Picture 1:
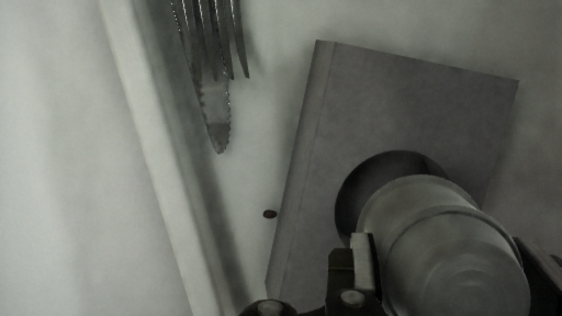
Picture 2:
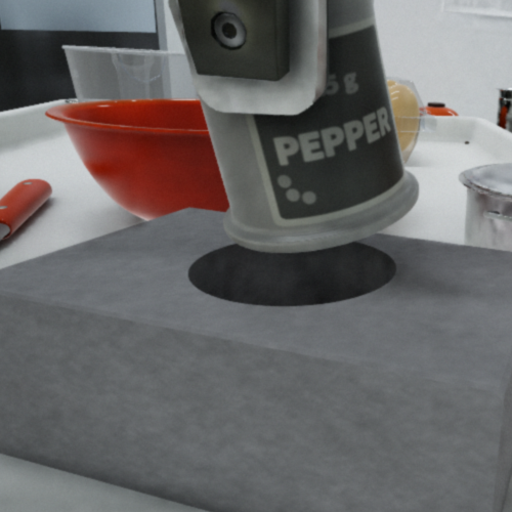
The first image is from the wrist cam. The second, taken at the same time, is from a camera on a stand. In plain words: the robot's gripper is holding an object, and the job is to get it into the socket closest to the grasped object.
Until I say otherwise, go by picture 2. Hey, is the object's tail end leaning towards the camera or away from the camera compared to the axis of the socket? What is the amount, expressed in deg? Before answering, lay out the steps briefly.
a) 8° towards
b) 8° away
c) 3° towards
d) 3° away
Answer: If it were straight, the object would be seen about 76° from end-on
It's seen about 68° from end-on
Its tail end leans 76 - 68 = 8° towards the camera, so its leading end points away from the camera
So: a
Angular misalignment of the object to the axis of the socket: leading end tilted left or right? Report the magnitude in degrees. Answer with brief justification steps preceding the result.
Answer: Leading end at (324, 207)
20 mm back along its center line: (305, 126)
If it were straight, that would be at (324, 123)
The difference has a component of 19.1 px left
At about 4.52 px/mm, that's 19.1 / 4.52 = 4.2 mm
Its tail end leans asin(4.2 / 20) = 12° that way, so its leading end points right
So: 12° right
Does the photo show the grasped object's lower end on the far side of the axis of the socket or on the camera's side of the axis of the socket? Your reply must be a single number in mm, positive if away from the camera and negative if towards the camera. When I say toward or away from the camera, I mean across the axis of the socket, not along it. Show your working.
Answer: Picture 2: leading end at (324, 207), socket at (296, 265)
Picture 1: leading end at (419, 237), socket at (395, 210)
Let g be the gap along the axis, d the offset away from picture 2's camera, and s the offset to the right in picture 2
s ≈ 6.9 mm
In picture 2 it looks 13.8 mm out along the axis: 0.94 g + 0.34 d - 0.01 s = 13.8
In picture 1 it looks -0.3 mm across the axis (right is positive): 0.89 d - 0.45 s = -0.3
Solving: g = 13.6 mm, d = 3.2 mm
So: 3.2
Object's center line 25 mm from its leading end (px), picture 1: (432, 254)
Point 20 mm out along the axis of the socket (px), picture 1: (413, 229)
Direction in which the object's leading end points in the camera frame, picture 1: [0.09, -0.07, 0.99]
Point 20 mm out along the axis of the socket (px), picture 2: (294, 183)
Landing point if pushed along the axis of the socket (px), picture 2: (325, 260)
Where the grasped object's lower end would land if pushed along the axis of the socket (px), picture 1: (407, 223)
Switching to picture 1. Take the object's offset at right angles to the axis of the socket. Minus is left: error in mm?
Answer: 4.9 mm
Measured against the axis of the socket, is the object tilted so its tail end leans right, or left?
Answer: Left
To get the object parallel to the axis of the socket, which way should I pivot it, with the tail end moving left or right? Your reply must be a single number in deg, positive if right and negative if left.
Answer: 11
